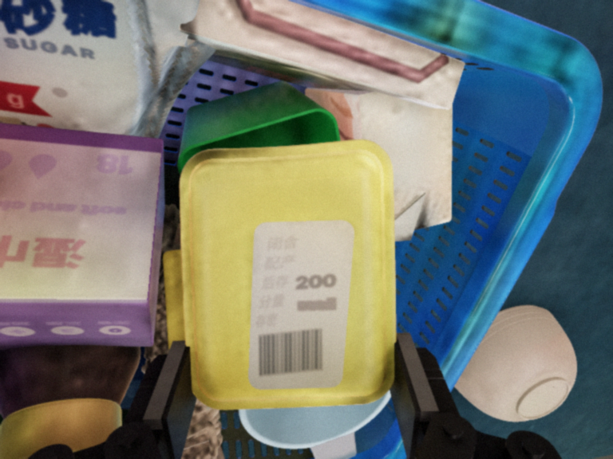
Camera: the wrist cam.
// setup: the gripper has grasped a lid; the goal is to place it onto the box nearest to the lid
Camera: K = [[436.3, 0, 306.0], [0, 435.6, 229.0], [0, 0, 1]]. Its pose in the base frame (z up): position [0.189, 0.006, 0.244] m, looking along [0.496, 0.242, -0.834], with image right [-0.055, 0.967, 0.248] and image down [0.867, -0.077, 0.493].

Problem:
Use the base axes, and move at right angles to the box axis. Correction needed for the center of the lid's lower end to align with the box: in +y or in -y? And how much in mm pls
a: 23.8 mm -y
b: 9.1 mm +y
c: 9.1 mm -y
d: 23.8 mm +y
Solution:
b

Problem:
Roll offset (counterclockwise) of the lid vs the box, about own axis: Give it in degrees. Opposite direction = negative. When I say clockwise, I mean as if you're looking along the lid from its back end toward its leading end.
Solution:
-14

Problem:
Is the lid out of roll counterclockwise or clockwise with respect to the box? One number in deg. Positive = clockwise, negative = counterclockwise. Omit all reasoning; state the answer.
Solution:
14

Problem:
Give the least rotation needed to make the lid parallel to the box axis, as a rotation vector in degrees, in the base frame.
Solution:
[-15, 26, 0]

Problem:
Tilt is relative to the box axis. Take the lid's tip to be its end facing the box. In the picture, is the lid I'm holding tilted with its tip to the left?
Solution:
No

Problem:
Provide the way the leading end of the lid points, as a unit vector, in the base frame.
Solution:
[0.43, 0.25, -0.87]

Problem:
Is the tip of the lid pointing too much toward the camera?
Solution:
No

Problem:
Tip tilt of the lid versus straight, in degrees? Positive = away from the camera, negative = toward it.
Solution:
+29°

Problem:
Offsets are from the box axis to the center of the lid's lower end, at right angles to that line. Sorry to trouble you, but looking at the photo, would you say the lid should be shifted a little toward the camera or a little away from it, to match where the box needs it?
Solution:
away

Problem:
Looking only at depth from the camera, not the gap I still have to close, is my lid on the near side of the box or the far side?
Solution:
It's on the near side.
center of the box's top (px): (279, 215)
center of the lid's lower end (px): (279, 275)
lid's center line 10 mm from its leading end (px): (277, 280)
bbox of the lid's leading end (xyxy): [165, 142, 393, 402]
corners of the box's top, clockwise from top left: (169, 151), (333, 101), (363, 264), (235, 308)
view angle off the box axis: 30°
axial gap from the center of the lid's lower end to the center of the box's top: 45.2 mm
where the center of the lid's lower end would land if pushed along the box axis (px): (259, 215)
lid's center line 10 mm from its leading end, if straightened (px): (285, 293)
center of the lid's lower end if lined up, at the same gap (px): (304, 274)
